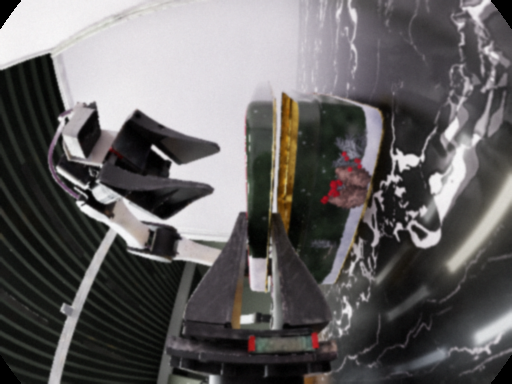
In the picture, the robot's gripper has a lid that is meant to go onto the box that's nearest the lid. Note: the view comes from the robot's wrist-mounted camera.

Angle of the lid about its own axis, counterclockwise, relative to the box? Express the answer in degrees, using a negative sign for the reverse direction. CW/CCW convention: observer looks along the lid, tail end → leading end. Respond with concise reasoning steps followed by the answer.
Across its leading end, its midline runs from [267, 236] to [272, 85]
Matched to the box, that would run from [267, 239] to [272, 84]
So it's rolled about 4° clockwise
Final answer: -4
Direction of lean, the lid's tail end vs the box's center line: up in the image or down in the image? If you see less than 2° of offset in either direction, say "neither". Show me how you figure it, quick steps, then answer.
Leading end at [270, 175]
10 mm back along its center line: [260, 174]
If it were straight, that would be at [260, 174]
The difference has a component of 0.1 px down in the image
At about 1.0 px/mm, that's 0.1 / 1.0 = 0.1 mm
Its tail end leans asin(0.1 / 10) = 1° that way, so its leading end points up in the image
Final answer: neither
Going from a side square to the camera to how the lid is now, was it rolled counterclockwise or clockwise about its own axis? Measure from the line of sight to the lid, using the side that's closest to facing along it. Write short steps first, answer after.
Across its leading end, its midline runs from [267, 236] to [272, 85]
Square to the camera, that would run from [268, 258] to [271, 92]
So it's rolled about 30° clockwise
Final answer: Clockwise
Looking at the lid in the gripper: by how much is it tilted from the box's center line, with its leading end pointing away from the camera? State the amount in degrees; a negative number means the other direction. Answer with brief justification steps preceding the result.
If it were straight, the lid would be seen about 89° from end-on
It's seen about 88° from end-on
Its tail end leans 89 - 88 = 1° closer to the camera, so its leading end points farther from the camera
Final answer: 1
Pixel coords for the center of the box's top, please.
[283, 174]
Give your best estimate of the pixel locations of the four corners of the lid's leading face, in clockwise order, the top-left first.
[270, 79], [278, 102], [267, 299], [267, 195]
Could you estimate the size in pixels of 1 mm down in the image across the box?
0.9
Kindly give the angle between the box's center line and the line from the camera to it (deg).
85
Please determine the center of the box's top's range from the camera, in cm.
22.4 cm
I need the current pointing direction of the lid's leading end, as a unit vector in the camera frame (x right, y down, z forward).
[1.00, 0.02, -0.04]
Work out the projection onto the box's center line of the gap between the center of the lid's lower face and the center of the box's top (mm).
13.8
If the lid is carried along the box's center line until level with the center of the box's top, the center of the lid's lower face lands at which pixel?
[284, 175]
